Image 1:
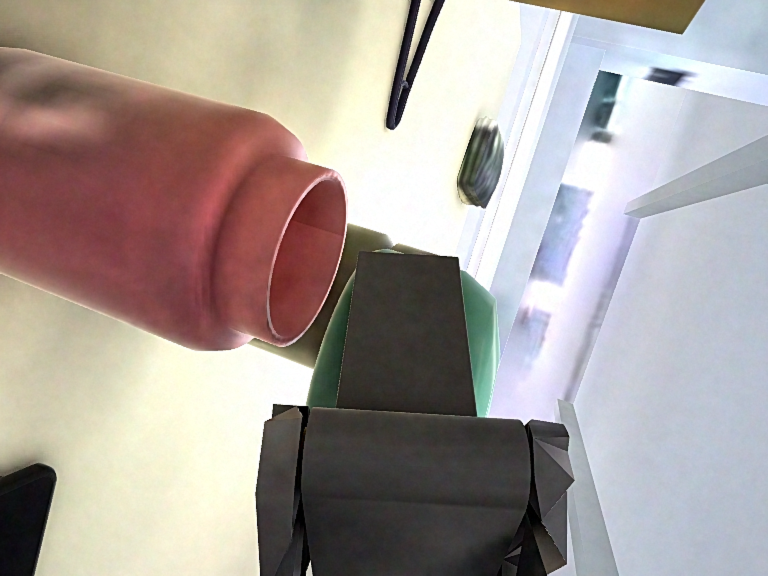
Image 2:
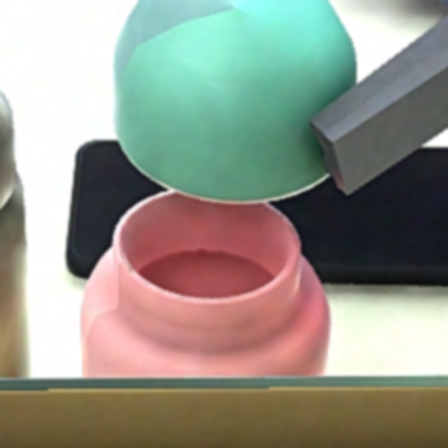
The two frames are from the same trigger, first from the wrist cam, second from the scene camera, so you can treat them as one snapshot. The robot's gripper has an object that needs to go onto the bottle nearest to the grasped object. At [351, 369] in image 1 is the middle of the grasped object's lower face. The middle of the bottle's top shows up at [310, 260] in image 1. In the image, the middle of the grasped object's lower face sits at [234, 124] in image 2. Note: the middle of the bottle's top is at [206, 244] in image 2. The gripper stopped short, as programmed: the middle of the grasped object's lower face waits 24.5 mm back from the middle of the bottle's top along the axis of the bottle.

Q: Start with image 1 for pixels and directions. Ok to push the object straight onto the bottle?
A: Not yet. Tilt the object's back end 4 deg down in the image, pivoting on its leading end. Move the object 26.9 mm up in the image and 1.9 mm away from the camera. Then slide it straight on.
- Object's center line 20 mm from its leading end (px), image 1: [417, 389]
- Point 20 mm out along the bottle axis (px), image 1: [369, 280]
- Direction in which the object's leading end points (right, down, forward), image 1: [-0.94, -0.24, 0.23]
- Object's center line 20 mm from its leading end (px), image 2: [234, 69]
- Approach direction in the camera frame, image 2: [-0.03, 0.74, 0.67]
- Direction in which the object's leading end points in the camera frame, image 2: [-0.02, 0.69, 0.72]
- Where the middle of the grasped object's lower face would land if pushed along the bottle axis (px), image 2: [232, 192]
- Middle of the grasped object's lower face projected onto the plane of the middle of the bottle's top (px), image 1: [278, 341]
